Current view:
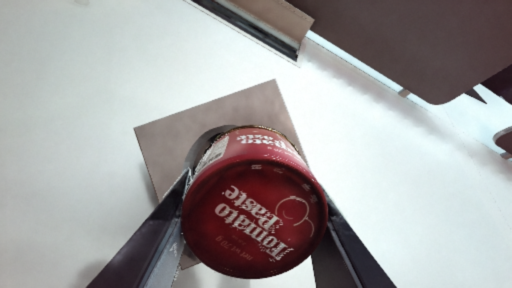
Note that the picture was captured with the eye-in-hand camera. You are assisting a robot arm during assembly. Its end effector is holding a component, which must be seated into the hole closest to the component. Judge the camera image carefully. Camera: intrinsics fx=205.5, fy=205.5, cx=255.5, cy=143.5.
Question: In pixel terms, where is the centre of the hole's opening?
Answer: (231, 172)
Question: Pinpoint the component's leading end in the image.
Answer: (251, 175)
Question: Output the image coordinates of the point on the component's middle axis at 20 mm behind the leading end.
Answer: (253, 196)
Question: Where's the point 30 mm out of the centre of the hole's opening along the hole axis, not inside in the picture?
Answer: (226, 177)
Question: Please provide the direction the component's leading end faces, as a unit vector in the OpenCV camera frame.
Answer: [-0.05, -0.30, 0.95]
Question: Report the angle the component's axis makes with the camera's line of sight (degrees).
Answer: 26
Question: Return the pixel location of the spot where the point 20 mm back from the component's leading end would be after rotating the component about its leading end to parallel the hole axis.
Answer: (252, 178)
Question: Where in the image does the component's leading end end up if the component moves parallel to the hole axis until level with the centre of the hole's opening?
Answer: (251, 173)
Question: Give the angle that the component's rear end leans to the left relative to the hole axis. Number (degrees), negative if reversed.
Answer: -1
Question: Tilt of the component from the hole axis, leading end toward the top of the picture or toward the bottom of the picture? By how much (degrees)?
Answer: 22° up
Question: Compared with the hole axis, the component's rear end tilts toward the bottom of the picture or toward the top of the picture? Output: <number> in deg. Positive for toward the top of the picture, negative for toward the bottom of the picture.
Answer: -22
